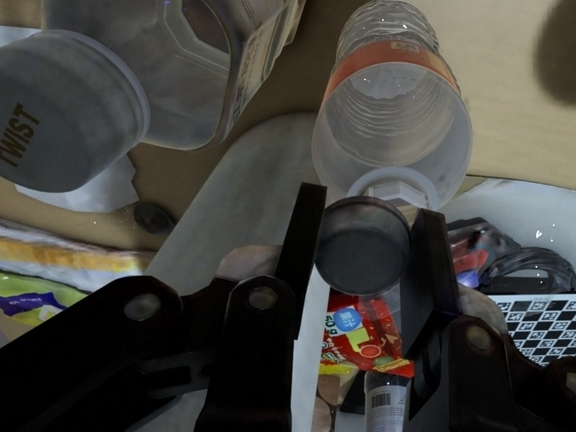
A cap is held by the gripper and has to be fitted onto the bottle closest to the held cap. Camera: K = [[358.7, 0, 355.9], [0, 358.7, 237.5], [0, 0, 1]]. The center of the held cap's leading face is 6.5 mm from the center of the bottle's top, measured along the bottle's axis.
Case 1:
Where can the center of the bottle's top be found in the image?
(392, 226)

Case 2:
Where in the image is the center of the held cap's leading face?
(361, 238)

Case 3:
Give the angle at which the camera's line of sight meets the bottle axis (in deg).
39.8°

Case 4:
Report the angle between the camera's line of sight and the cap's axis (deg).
37.2°

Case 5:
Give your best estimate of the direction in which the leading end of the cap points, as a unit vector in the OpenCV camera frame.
[0.03, -0.60, 0.80]

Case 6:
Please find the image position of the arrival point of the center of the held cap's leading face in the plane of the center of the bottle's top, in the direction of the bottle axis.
(362, 225)

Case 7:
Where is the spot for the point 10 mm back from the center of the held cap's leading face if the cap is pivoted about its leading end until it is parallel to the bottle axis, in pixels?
(360, 262)

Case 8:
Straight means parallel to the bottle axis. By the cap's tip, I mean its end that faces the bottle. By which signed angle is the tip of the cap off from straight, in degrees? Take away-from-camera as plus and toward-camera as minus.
+4.7°

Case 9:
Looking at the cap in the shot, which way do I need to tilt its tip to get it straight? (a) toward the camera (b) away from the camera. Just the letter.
a

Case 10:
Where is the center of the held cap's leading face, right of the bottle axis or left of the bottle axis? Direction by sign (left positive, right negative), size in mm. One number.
+9.4

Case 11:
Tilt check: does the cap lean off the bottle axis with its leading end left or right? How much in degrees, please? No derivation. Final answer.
left, 0.8°

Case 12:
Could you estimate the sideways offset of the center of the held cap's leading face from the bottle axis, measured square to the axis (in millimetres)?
9.4 mm

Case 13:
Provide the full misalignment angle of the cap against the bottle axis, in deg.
4.8°
